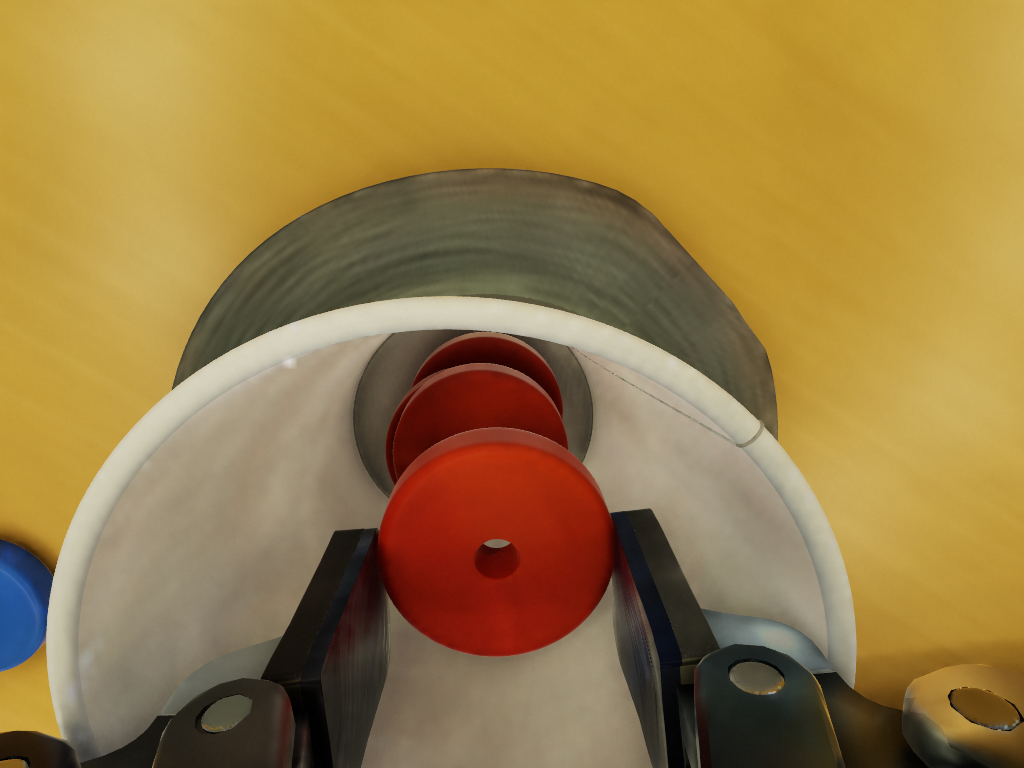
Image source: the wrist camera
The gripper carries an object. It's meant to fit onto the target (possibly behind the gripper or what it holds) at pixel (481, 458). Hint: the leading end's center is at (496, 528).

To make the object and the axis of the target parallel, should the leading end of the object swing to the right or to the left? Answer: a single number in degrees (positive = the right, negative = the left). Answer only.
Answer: -0.6
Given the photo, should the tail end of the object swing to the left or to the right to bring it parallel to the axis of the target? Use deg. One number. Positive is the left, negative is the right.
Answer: -0.6
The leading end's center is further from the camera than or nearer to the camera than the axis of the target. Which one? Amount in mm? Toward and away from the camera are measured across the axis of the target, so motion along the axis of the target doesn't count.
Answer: 1.1 mm further
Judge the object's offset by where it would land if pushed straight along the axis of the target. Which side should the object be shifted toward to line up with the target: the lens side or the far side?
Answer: the lens side
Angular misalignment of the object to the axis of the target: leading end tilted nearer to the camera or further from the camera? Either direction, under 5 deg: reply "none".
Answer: none
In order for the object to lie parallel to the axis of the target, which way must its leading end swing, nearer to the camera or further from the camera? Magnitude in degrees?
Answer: 1.3 deg further
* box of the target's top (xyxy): [393, 373, 568, 538]
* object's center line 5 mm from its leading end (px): (496, 543)
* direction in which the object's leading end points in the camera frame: [-0.03, -0.28, 0.96]
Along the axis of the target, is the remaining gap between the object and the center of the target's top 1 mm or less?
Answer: no
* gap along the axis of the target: 29.9 mm
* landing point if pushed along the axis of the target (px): (494, 463)
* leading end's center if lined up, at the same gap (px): (480, 523)
